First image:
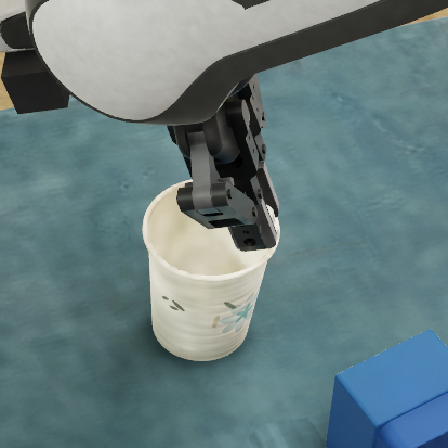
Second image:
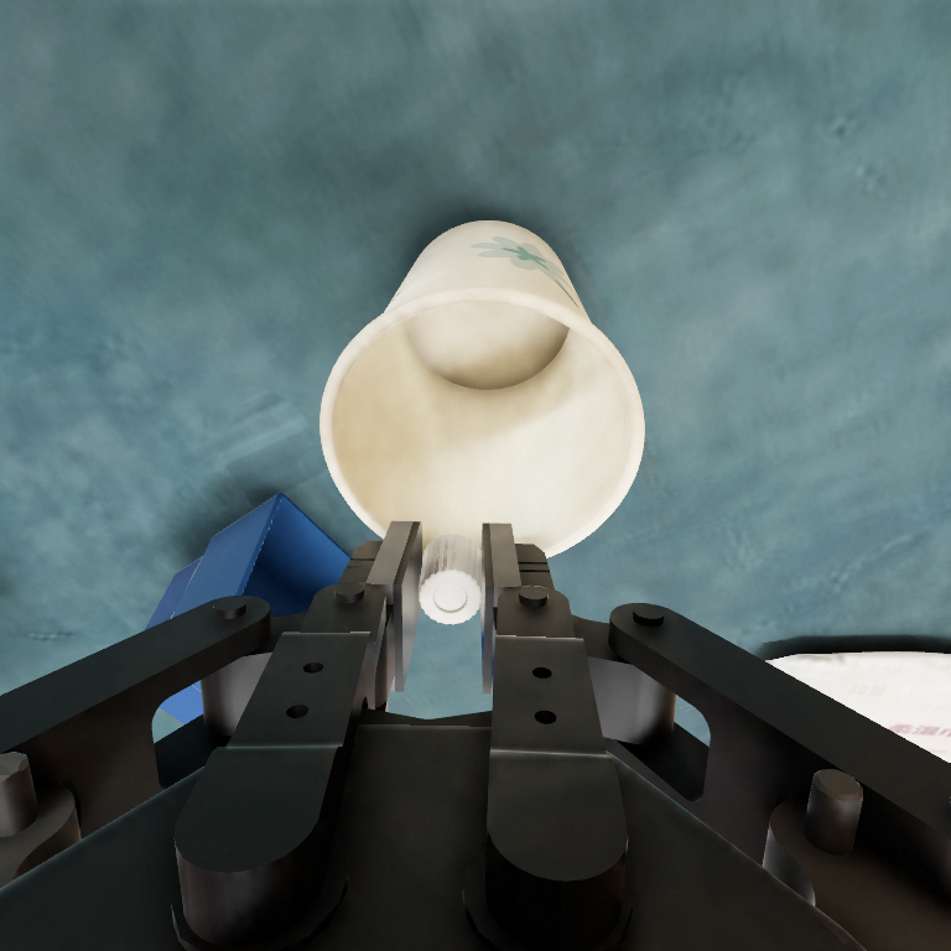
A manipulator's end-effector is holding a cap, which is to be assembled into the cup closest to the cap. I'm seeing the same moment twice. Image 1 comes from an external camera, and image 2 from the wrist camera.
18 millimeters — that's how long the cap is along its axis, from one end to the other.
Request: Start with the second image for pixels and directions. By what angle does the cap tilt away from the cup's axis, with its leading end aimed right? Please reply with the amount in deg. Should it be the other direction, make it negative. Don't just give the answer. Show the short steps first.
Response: Leading end at [452, 560]
10 mm back along its center line: [451, 580]
If it were straight, that would be at [451, 589]
The difference has a component of 0.0 px left
At about 4.33 px/mm, that's 0.0 / 4.33 = 0.0 mm
Its tail end leans asin(0.0 / 10) = 0° that way
Answer: 0

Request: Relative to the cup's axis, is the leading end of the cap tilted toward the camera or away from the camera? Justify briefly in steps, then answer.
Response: Leading end at [452, 560]
10 mm back along its center line: [451, 580]
If it were straight, that would be at [451, 589]
The difference has a component of 7.8 px toward the camera
At about 3.21 px/mm, that's 7.8 / 3.21 = 2.4 mm
Its tail end leans asin(2.4 / 10) = 14° that way, so its leading end points away from the camera
Answer: away

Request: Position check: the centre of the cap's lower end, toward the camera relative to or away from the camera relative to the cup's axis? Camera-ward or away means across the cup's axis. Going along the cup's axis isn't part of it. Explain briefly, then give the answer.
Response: The second image: leading end at [452, 560], cup at [481, 447]
The first image: leading end at [266, 236], cup at [211, 228]
Let g be the gap along the axis, d the offset away from the second image's camera, and s the offset to the right in the second image
s ≈ -5.9 mm
In the second image it looks 27.6 mm out along the axis: 0.52 g + 0.85 d + 0.03 s = 27.6
In the first image it looks -2.2 mm out along the axis: 0.66 g - 0.04 d + 0.75 s = -2.2
Solving: g = 5.2 mm, d = 29.5 mm
Answer: away

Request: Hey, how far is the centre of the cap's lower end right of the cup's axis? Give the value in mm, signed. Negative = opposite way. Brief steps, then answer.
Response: Leading end at [452, 560], cup at [481, 447]
Gap along the axis ≈ 5.0 mm
Pushed straight in, it lands at [453, 547]
Its miss has a component of 24.8 px left
Scale that way ≈ 4.2 px/mm
Offset = 24.8 / 4.2 = 5.9 mm
Answer: -5.9
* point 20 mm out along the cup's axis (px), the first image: [213, 203]
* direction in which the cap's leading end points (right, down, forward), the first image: [0.16, 0.69, 0.71]
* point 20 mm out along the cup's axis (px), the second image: [481, 499]
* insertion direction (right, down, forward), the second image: [0.01, -0.56, 0.83]
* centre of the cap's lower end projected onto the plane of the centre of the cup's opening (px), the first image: [265, 242]

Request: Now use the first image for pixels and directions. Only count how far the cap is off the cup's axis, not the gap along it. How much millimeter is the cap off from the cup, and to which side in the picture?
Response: 29.4 mm to the right

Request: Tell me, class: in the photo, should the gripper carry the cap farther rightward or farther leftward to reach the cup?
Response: It should carry it farther leftward.

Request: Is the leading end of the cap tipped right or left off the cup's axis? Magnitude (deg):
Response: 14° right
